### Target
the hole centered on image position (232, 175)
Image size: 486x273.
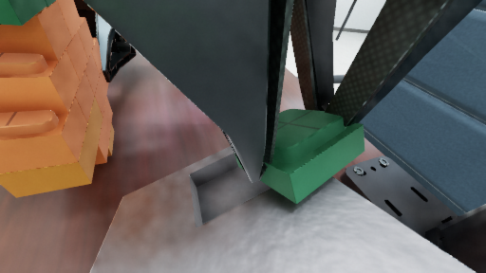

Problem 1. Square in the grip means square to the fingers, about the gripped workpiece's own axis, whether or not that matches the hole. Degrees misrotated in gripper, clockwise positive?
-12°
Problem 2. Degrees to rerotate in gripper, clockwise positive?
+12°
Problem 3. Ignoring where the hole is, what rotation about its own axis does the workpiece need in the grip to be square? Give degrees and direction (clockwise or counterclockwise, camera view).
12° clockwise
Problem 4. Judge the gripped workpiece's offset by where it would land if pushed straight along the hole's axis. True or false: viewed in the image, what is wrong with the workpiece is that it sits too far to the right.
True
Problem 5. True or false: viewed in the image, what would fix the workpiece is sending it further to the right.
False
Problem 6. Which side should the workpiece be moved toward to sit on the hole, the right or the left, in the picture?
left
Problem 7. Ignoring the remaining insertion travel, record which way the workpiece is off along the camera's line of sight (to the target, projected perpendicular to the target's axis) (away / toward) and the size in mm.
Toward, 9.4 mm
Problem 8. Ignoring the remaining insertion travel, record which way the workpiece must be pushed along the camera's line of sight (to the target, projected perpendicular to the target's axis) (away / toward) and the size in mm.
Away, 9.4 mm
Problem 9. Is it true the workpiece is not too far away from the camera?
Yes
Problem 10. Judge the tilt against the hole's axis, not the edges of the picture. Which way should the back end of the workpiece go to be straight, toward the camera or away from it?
Toward the camera, by 3°.
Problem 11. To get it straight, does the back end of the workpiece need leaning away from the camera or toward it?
Toward the camera
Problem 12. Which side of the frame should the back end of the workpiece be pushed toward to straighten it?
Left
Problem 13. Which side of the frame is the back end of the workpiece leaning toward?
Right
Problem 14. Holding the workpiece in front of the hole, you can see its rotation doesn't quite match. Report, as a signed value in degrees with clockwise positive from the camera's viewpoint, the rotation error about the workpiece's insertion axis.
-13 degrees
